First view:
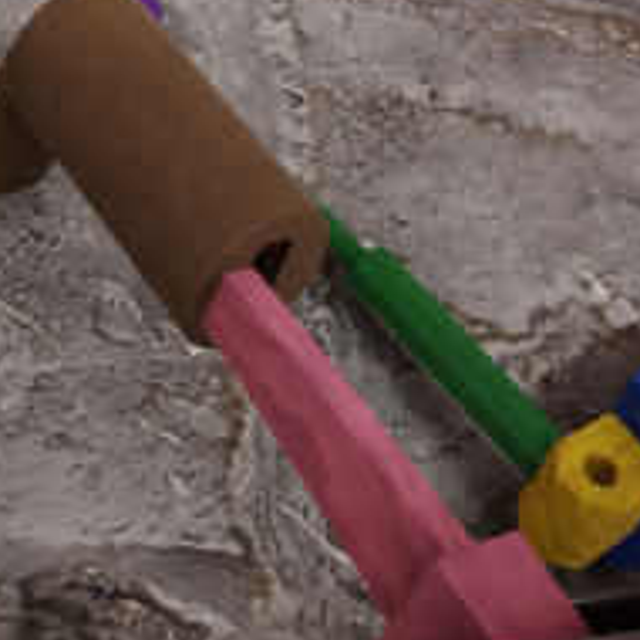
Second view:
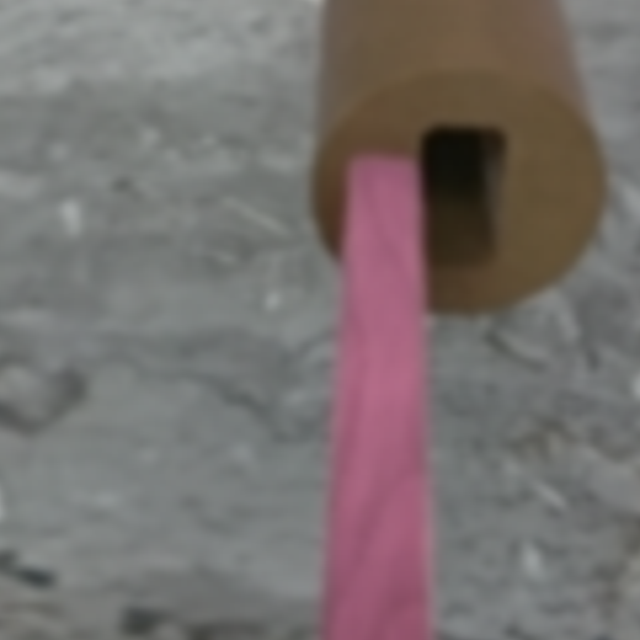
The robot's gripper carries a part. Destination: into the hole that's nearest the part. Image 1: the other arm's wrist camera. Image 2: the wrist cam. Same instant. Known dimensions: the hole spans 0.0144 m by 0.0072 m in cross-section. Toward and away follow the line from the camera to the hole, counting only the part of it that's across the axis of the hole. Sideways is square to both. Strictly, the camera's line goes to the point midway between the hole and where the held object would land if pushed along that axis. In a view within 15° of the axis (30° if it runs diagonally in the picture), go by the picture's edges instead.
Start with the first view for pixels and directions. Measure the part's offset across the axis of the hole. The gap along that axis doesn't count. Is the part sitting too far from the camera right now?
No

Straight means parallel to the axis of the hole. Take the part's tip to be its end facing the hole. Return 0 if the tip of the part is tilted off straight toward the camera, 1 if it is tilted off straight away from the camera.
1
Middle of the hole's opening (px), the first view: (259,281)
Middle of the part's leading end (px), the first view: (225,293)
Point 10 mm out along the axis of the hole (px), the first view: (294,326)
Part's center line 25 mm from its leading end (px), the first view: (311,412)
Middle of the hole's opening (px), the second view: (460,199)
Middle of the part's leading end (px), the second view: (382,202)
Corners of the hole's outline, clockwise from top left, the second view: (422,124), (508,126), (496,268), (414,267)
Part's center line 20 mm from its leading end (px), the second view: (378,344)
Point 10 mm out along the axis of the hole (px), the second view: (467,265)
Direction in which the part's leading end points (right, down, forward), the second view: [-0.02, -0.51, 0.86]
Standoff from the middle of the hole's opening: 0 mm
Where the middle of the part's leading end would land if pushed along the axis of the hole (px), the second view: (382,200)
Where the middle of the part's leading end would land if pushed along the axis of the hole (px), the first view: (224,291)
